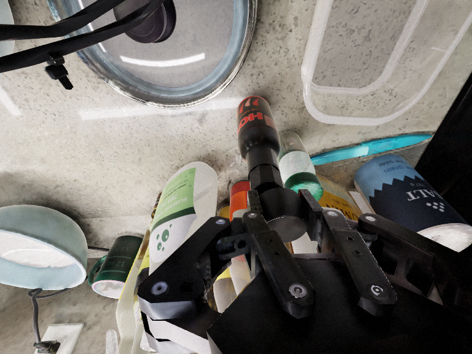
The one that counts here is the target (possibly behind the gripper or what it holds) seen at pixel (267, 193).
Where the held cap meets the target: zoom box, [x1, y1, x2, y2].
[220, 160, 320, 260]
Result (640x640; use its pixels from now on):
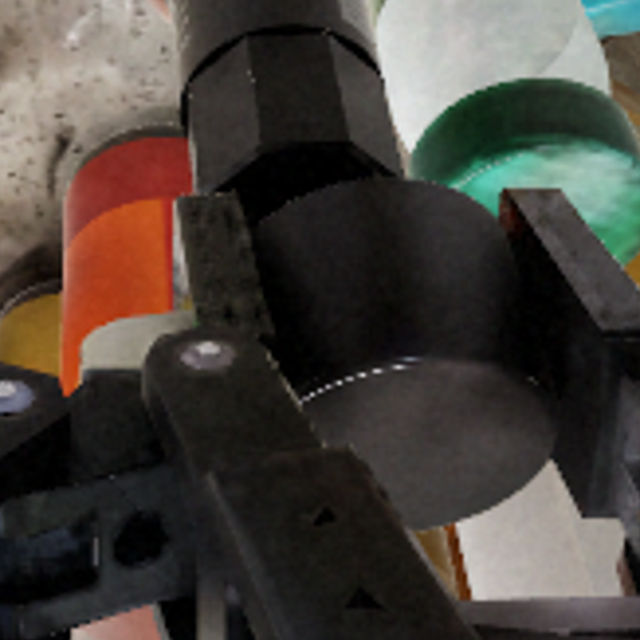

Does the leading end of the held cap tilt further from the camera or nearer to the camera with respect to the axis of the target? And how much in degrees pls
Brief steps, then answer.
Leading end at [365, 277]
20 mm back along its center line: [395, 412]
If it were straight, that would be at [392, 413]
The difference has a component of 0.4 px nearer to the camera
At about 5.43 px/mm, that's 0.4 / 5.43 = 0.1 mm
Its rear end leans asin(0.1 / 20) = 0° that way
So: 0°

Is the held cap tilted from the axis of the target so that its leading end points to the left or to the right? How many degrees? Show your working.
Leading end at [365, 277]
20 mm back along its center line: [395, 412]
If it were straight, that would be at [392, 413]
The difference has a component of 2.4 px to the right
At about 9.24 px/mm, that's 2.4 / 9.24 = 0.3 mm
Its rear end leans asin(0.3 / 20) = 1° that way, so its leading end points to the left
So: 1° left

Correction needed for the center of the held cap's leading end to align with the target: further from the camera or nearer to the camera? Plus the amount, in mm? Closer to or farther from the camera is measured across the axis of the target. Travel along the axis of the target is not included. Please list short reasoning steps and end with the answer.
Leading end at [365, 277], target at [300, 217]
Gap along the axis ≈ 16.3 mm
Pushed straight on, it lands at [346, 182]
Its miss has a component of 26.6 px nearer to the camera
Scale that way ≈ 5.34 px/mm
Offset = 26.6 / 5.34 = 5.0 mm
So: 5.0 mm further

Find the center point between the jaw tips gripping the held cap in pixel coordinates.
[361, 263]

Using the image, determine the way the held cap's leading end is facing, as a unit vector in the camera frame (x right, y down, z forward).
[-0.02, -0.66, 0.76]

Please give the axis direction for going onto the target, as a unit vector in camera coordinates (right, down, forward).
[-0.01, -0.66, 0.75]

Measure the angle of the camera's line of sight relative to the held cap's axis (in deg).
49

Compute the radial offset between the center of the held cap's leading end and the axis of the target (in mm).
8.3
